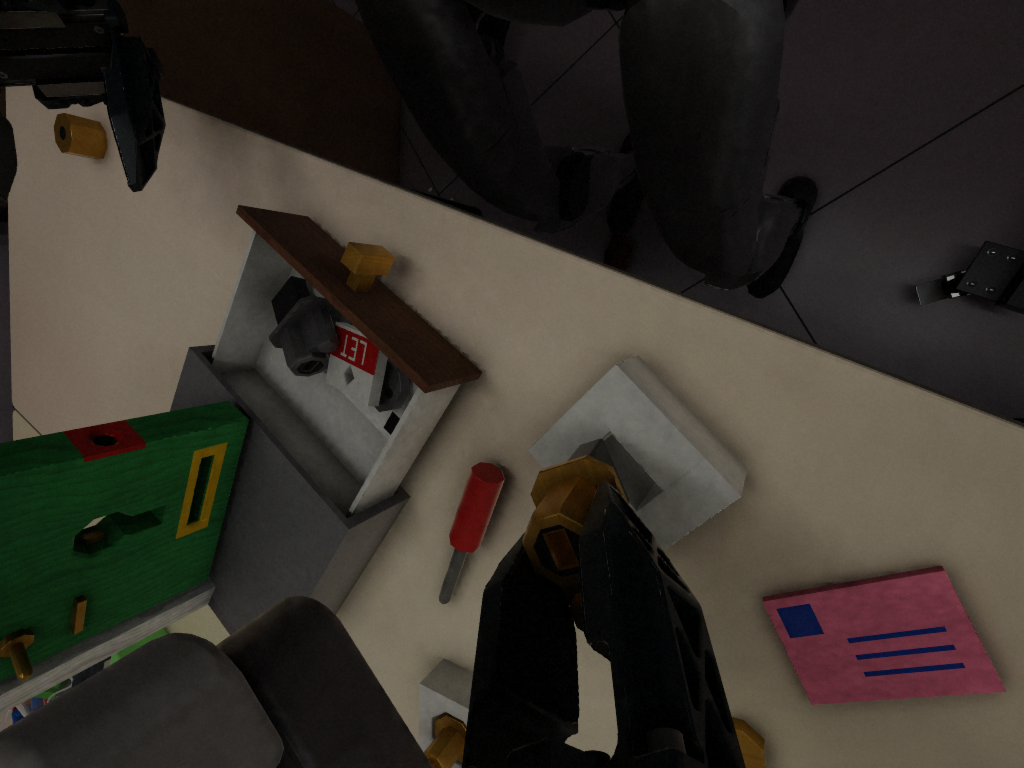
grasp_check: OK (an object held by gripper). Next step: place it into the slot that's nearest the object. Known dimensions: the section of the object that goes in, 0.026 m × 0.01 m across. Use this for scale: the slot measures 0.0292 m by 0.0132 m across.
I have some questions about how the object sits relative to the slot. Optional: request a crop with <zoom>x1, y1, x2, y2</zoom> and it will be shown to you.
<zoom>500, 380, 720, 600</zoom>
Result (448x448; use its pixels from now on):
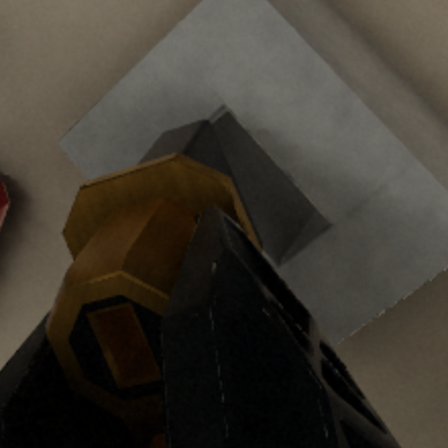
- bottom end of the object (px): x=212, y=189
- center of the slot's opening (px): x=251, y=185
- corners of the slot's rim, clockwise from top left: x=176, y=148, x=224, y=105, x=332, y=224, x=279, y=265
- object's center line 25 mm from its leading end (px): x=180, y=246
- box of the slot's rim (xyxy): [176, 105, 332, 265]
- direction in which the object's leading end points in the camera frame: [0.37, -0.20, 0.91]
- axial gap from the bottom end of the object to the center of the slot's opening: 18.9 mm
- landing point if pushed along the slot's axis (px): x=243, y=160
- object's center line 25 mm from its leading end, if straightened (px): x=162, y=237
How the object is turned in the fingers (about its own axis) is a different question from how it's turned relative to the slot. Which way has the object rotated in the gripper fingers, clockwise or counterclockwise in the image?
Clockwise
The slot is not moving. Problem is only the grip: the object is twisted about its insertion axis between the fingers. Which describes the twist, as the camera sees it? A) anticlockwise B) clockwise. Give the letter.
B
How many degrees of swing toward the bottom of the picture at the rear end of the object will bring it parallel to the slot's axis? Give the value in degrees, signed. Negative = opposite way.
-2
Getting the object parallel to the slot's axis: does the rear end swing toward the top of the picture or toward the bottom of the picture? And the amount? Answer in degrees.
up, 2°
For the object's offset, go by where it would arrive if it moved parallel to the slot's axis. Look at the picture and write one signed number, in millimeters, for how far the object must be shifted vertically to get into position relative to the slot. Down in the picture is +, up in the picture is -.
+4.9 mm
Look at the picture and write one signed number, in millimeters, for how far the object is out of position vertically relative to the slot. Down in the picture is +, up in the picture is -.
-4.9 mm
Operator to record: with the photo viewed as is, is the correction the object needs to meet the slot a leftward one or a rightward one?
Rightward
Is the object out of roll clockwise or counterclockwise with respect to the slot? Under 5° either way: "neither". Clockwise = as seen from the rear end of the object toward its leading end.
clockwise
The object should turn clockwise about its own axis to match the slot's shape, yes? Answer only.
no
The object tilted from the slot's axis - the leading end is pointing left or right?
left
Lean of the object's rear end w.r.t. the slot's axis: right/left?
right
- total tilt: 7°
